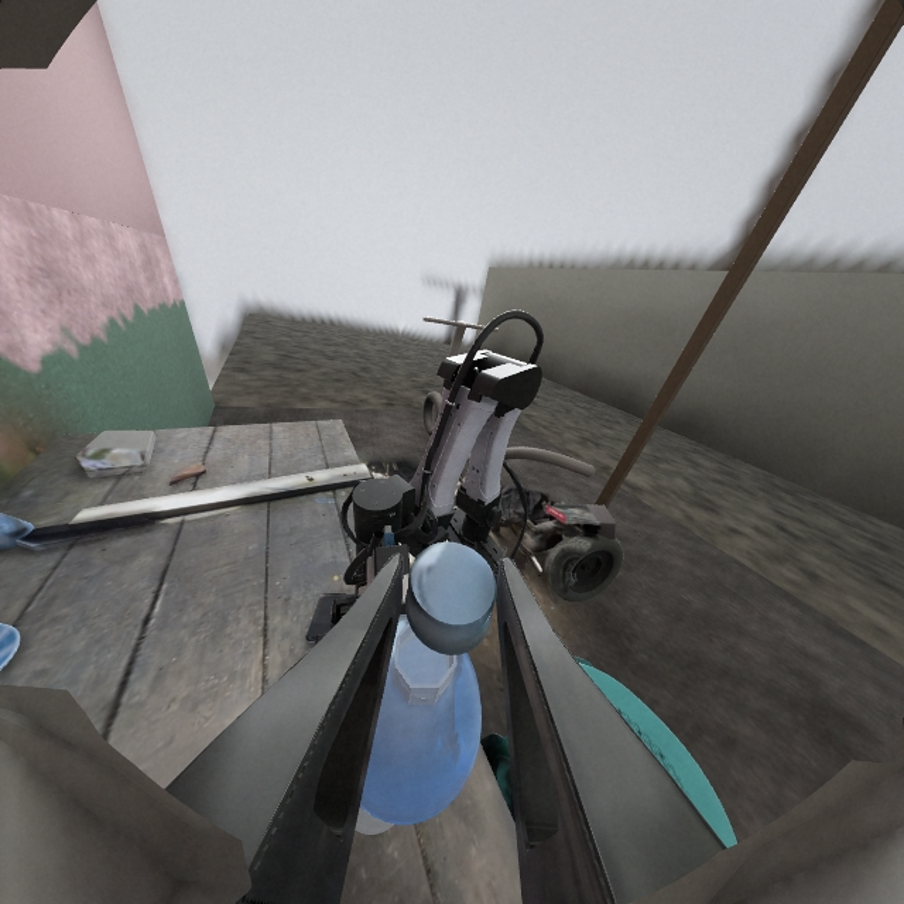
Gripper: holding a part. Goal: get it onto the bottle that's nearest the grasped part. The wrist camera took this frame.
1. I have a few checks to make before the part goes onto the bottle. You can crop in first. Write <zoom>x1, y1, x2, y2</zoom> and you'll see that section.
<zoom>310, 530, 550, 770</zoom>
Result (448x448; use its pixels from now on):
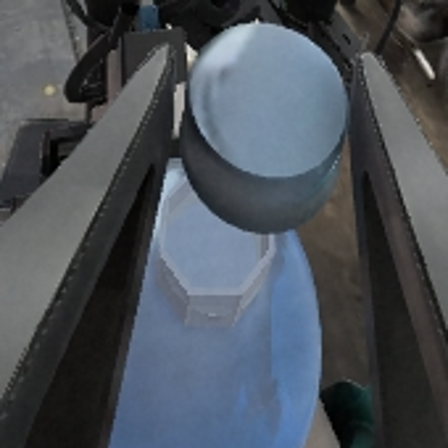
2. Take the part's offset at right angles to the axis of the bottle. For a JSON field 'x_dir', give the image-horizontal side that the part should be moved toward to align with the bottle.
left
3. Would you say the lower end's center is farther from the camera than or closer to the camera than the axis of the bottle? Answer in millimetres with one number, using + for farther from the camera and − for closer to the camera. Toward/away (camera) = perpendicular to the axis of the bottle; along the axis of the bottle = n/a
4.4
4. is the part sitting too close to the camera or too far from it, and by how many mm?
too far from the camera, 4.4 mm
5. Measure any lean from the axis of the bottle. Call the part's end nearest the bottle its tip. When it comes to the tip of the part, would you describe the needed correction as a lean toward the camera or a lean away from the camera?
Toward
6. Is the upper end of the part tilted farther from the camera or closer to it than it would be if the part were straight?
closer
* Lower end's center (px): (260, 138)
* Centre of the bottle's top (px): (219, 223)
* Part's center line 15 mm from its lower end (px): (270, 103)
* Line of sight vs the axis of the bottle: 24 deg
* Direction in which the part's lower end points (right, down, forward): [-0.15, 0.79, 0.60]
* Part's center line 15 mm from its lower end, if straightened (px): (272, 94)
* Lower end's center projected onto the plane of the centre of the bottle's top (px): (240, 208)
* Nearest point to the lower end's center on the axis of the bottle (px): (237, 152)
